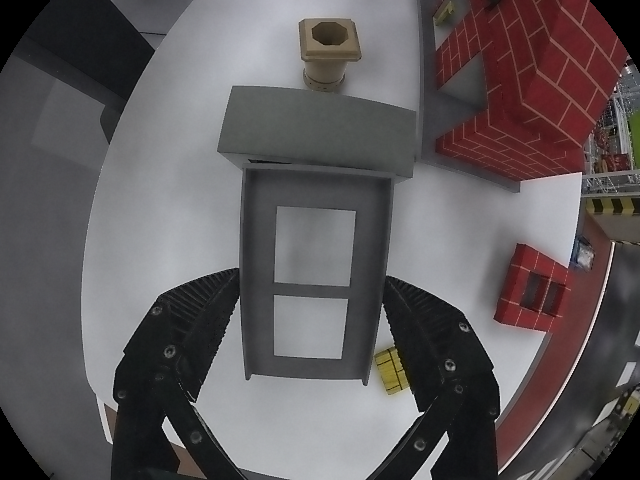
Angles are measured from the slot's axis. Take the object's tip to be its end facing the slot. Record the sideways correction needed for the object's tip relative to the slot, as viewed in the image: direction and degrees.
Right, 4°
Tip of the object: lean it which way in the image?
Right
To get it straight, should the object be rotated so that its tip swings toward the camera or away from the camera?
Away from the camera
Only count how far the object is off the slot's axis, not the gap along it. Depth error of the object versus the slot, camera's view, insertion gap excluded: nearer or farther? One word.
nearer
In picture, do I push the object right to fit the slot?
No
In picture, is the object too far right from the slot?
Yes
